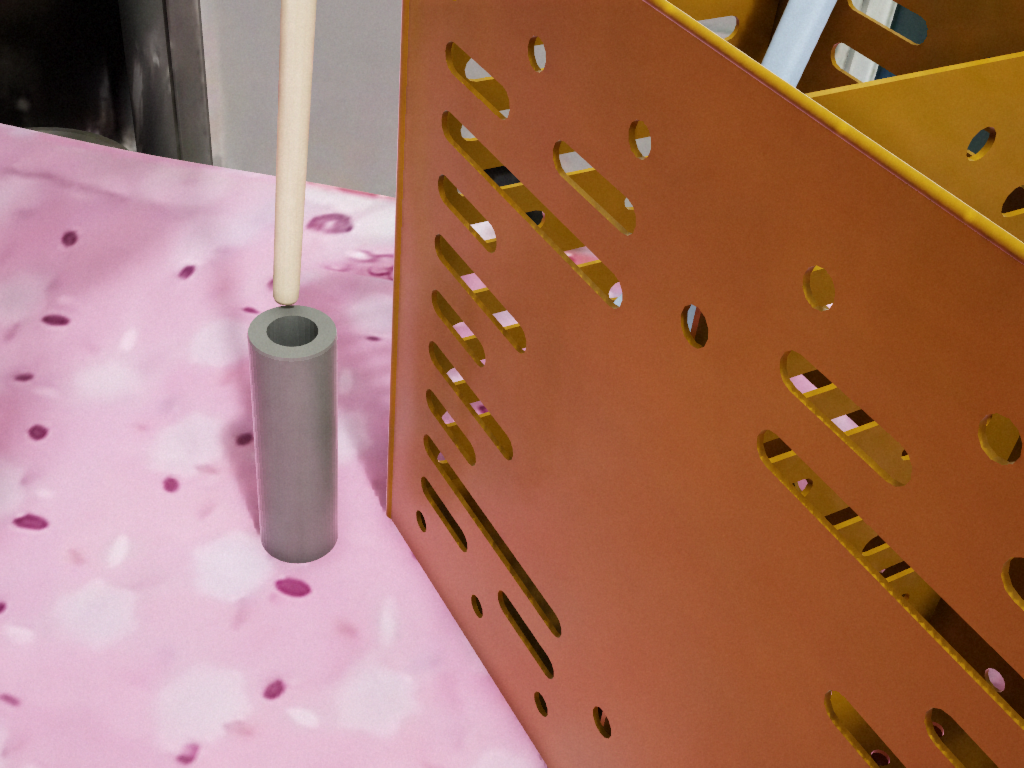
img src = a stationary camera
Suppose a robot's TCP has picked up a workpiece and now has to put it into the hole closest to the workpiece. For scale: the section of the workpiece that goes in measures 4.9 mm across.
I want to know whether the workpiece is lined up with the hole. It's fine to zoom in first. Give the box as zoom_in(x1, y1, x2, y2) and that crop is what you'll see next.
zoom_in(180, 190, 410, 420)
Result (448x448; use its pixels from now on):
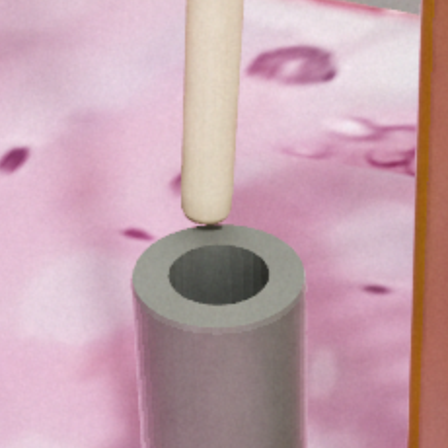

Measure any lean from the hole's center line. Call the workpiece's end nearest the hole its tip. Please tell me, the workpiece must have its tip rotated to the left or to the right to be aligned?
To the right.

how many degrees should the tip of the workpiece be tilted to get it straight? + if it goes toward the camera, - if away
-6°

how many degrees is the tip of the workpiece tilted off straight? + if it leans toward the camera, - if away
+6°

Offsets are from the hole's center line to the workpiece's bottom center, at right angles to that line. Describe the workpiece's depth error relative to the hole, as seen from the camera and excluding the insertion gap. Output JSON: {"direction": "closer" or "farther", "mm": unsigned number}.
{"direction": "farther", "mm": 7.9}

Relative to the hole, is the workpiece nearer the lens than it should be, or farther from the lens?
Farther
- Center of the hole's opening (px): (219, 274)
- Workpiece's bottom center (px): (205, 217)
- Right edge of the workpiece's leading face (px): (231, 218)
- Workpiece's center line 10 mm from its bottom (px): (210, 117)
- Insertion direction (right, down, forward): [-0.09, 0.77, 0.64]

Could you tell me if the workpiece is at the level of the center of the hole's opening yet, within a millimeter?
Yes
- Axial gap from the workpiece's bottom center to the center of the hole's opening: 0.5 mm
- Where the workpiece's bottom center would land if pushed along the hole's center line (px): (205, 221)
